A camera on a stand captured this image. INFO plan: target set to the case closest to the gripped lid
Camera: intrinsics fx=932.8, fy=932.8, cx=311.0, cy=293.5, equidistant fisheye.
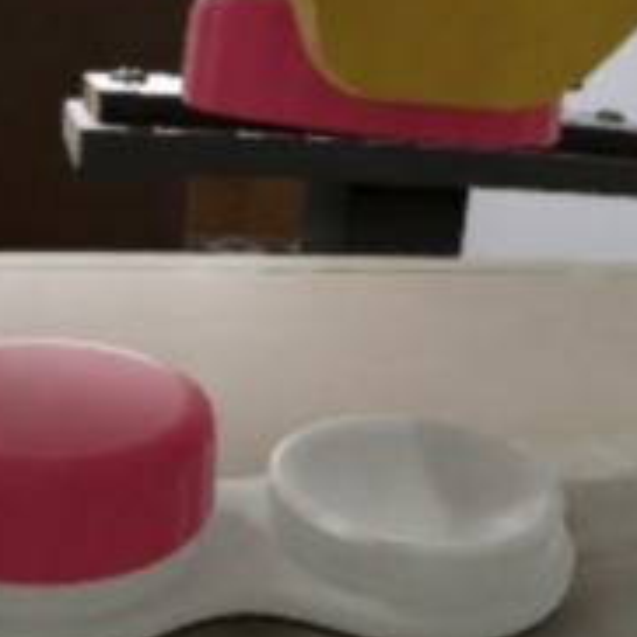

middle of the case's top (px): (418, 474)
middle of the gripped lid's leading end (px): (369, 116)
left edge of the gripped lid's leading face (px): (186, 97)
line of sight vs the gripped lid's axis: 85°
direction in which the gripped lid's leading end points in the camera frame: [-0.10, 0.96, 0.27]
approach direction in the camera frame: [-0.10, 0.95, 0.28]
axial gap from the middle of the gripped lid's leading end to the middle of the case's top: 30.3 mm
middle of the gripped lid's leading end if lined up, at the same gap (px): (468, 125)
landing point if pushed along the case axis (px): (328, 477)
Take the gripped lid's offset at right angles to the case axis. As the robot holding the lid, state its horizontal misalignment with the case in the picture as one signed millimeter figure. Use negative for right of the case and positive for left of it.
+7.6 mm
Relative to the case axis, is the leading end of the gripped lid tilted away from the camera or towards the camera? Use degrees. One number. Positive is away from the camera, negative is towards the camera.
0
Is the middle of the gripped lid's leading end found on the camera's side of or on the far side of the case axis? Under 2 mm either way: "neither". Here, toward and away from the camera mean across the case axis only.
camera's side
